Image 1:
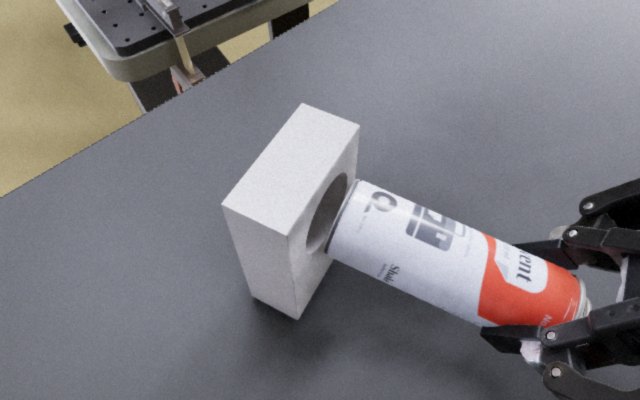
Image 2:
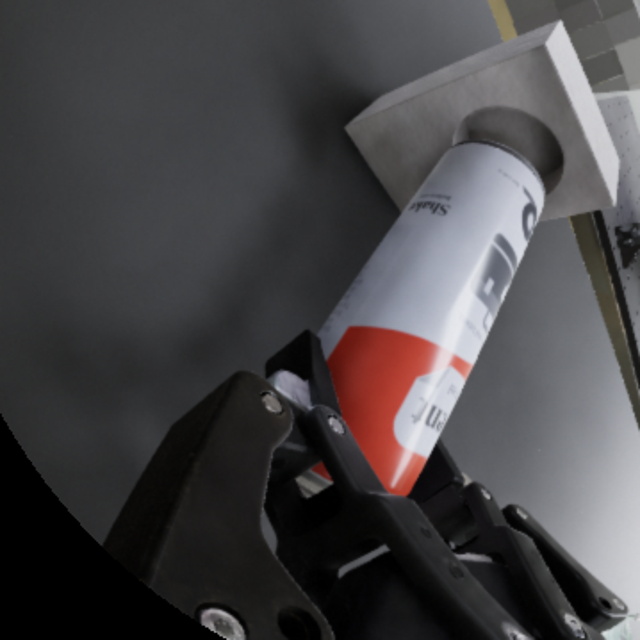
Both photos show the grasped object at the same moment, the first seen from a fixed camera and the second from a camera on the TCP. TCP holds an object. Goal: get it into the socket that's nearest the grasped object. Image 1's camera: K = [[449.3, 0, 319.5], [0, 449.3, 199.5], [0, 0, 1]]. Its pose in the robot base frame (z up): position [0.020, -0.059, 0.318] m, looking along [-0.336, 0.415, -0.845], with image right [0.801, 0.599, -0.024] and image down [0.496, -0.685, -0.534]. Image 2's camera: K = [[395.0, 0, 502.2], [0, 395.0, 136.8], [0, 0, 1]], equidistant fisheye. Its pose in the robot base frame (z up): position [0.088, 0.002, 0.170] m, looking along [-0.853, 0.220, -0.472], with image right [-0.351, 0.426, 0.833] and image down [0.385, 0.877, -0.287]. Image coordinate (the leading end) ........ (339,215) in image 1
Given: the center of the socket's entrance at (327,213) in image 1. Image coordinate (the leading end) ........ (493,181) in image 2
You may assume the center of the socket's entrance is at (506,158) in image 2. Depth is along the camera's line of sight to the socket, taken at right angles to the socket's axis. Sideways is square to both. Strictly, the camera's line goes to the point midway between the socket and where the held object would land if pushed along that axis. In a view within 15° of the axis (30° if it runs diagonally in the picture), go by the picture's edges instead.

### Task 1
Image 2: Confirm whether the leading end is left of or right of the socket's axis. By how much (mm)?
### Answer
0 mm
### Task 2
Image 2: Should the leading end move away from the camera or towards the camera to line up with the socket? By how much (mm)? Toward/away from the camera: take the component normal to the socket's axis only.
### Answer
Towards, 12 mm
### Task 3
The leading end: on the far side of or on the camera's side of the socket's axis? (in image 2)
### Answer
Far side
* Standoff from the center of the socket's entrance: 5 mm
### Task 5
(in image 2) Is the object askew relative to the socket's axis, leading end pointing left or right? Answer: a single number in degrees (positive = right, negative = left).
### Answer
2
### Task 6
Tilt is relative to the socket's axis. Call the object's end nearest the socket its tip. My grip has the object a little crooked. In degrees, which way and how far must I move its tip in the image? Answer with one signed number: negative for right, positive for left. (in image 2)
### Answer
2°
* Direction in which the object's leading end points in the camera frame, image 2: [0.36, -0.59, 0.72]
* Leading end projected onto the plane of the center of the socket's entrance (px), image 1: (333,212)
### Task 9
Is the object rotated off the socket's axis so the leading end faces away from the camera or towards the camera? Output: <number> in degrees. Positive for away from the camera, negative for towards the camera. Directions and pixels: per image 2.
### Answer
-8
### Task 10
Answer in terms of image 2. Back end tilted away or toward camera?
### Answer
away
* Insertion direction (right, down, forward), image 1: [-0.88, -0.39, 0.27]
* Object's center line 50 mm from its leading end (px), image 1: (413,249)
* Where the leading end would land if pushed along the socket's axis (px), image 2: (496,175)
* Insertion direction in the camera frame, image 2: [0.29, -0.51, 0.81]
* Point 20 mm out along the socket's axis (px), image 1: (357,227)
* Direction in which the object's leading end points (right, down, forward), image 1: [-0.90, -0.41, 0.13]
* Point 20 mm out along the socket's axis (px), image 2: (493,184)
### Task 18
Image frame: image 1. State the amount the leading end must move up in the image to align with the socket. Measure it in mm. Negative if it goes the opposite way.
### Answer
-2
